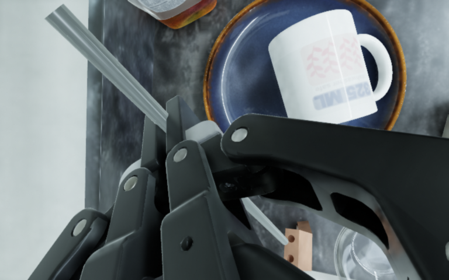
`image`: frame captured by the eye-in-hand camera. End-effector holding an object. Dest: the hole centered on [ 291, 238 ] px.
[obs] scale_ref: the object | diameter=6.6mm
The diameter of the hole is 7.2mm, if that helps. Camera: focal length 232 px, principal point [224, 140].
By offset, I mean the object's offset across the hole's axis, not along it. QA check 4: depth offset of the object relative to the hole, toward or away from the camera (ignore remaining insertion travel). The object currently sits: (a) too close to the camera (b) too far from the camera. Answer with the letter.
a
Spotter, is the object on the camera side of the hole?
Yes
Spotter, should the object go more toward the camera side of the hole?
No
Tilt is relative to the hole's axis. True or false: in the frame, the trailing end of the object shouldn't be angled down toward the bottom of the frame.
False
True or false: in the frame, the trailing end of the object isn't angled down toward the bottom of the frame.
True
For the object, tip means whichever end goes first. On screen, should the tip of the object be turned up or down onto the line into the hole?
up
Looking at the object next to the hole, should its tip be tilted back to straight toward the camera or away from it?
Its tip should be tilted back toward the camera.
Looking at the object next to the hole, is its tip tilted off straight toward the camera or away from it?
Its tip is tilted off away from the camera.
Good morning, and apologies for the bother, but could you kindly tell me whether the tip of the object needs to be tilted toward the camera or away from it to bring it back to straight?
Toward
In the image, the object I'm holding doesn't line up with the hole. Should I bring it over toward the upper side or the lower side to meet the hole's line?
upper
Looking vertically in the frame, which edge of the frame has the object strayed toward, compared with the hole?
The bottom edge
